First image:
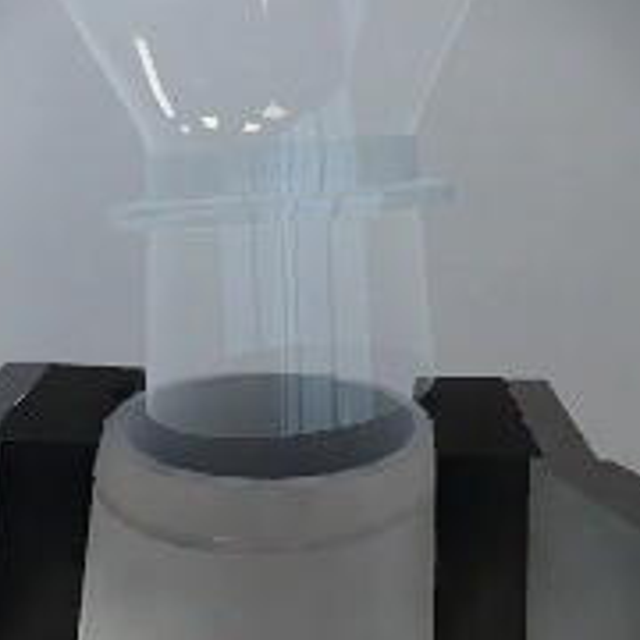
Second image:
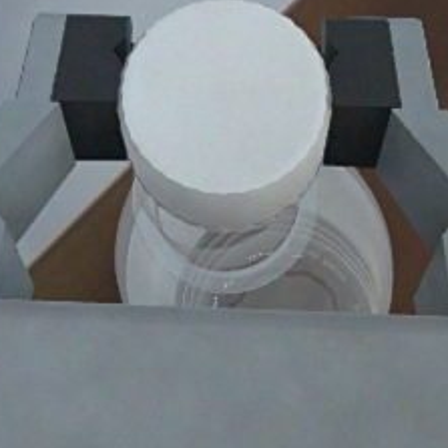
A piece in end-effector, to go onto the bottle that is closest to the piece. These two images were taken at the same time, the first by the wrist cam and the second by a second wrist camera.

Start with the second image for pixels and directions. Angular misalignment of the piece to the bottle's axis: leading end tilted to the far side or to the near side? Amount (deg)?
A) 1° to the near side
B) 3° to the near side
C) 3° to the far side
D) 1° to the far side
C
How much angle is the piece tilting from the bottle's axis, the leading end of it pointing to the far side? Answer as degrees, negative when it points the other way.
3
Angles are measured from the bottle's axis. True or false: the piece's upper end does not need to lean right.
true
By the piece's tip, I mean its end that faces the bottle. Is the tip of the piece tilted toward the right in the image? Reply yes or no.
no
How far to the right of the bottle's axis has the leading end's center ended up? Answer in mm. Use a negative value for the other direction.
3.7
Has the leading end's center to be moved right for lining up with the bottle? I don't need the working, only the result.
no
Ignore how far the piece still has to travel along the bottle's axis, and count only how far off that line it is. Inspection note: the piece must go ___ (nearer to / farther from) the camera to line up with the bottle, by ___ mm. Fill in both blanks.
Nearer to, 2.7 mm
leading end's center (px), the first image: (272, 415)
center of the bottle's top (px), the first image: (287, 214)
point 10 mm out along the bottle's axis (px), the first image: (291, 327)
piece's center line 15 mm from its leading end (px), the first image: (260, 608)
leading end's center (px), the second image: (225, 132)
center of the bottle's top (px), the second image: (223, 189)
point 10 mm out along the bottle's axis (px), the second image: (216, 172)
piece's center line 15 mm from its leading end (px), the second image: (224, 97)
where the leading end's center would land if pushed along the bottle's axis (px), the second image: (237, 167)
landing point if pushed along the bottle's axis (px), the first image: (265, 213)
